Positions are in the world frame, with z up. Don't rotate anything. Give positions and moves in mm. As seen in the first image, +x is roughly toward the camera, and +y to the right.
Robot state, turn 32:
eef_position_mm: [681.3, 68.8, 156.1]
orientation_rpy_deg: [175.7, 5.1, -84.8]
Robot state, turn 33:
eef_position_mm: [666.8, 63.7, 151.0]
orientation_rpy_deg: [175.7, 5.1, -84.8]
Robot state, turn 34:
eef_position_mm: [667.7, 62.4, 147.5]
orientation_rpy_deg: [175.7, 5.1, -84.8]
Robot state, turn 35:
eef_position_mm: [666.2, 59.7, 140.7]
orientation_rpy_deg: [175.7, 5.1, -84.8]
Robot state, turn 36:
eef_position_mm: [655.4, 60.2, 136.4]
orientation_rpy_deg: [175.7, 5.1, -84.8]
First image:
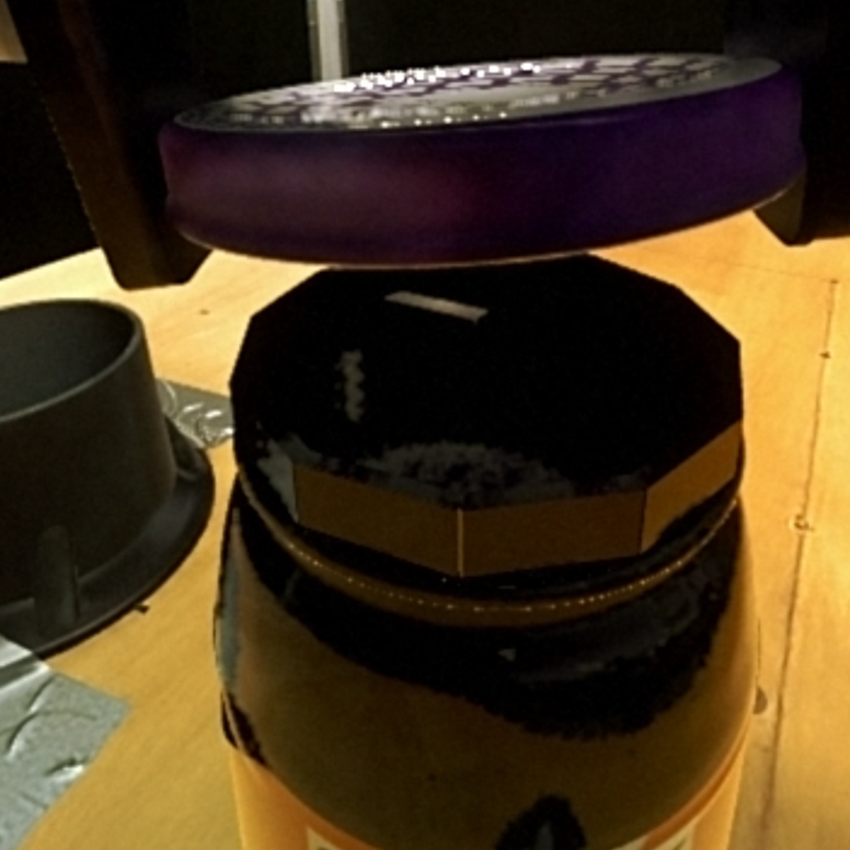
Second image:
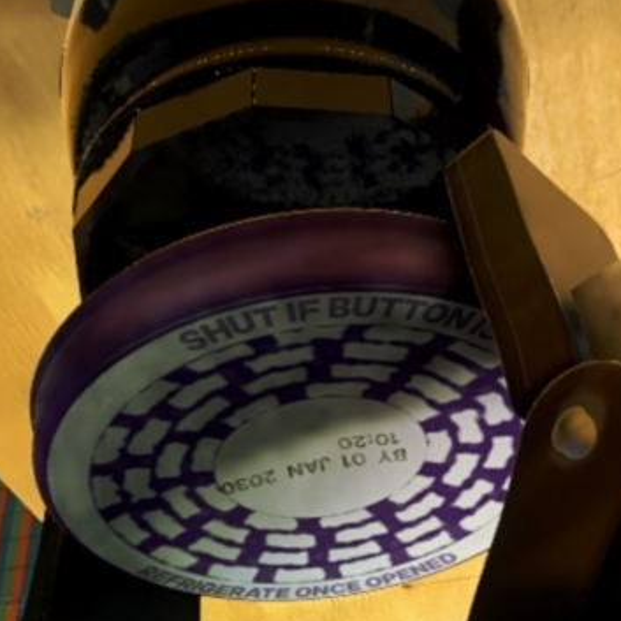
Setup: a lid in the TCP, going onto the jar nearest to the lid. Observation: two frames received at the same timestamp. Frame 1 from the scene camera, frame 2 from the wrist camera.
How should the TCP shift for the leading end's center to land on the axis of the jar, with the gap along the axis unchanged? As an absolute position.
[656.5, 61.5, 136.4]
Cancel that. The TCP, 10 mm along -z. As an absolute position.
[655.4, 60.2, 126.4]
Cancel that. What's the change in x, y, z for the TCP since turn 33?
[-11.4, -3.5, -14.6]
